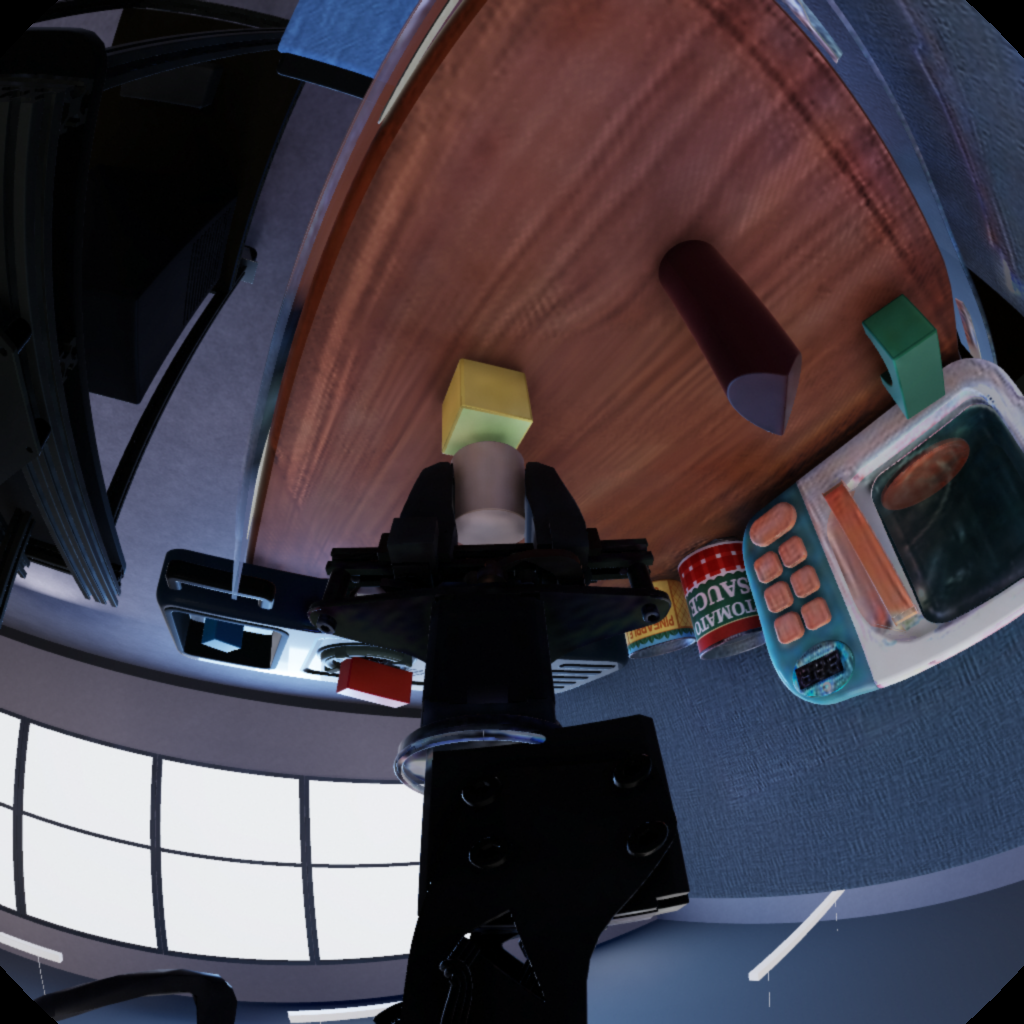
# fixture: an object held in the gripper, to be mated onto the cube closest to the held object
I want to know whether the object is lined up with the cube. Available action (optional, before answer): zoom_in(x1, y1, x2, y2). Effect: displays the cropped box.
zoom_in(380, 350, 580, 550)
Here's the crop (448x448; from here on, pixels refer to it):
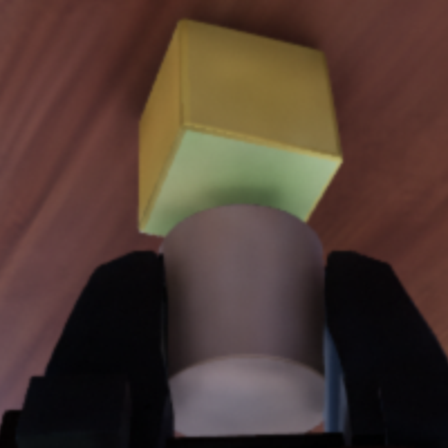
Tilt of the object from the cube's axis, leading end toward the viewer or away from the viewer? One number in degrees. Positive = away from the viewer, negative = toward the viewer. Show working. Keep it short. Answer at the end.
Leading end at [240, 256]
30 mm back along its center line: [245, 404]
If it were straight, that would be at [251, 402]
The difference has a component of 1.9 px away from the viewer
At about 3.23 px/mm, that's 1.9 / 3.23 = 0.6 mm
Its tail end leans asin(0.6 / 30) = 1° that way, so its leading end points toward the viewer
Final answer: -1
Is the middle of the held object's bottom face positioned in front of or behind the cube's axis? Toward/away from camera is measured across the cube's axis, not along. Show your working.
Leading end at [240, 256], cube at [237, 197]
Gap along the axis ≈ 10.7 mm
Pushed straight on, it lands at [237, 211]
Its miss has a component of 13.6 px away from the viewer
Scale that way ≈ 3.68 px/mm
Offset = 13.6 / 3.68 = 3.7 mm
Final answer: Behind
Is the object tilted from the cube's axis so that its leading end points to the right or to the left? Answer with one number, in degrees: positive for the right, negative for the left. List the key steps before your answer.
Leading end at [240, 256]
30 mm back along its center line: [245, 404]
If it were straight, that would be at [251, 402]
The difference has a component of 6.5 px to the left
At about 6.25 px/mm, that's 6.5 / 6.25 = 1.0 mm
Its tail end leans asin(1.0 / 30) = 2° that way, so its leading end points to the right
Final answer: +2
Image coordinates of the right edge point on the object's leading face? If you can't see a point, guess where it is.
[322, 252]
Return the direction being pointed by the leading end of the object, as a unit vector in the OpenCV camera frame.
[-0.05, -0.85, 0.53]
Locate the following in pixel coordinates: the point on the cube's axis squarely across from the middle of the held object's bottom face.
[241, 242]
